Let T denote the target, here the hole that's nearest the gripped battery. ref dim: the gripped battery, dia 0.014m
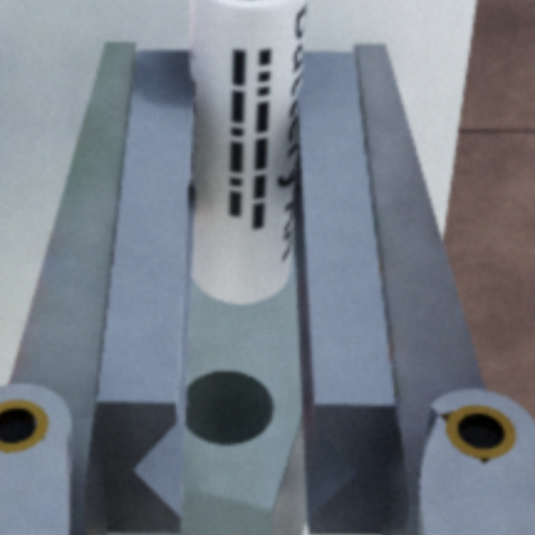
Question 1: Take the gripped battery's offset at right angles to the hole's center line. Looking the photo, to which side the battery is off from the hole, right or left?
Right

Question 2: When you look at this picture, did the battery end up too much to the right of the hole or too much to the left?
right

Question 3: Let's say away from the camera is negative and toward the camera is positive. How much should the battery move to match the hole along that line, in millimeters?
-5 mm
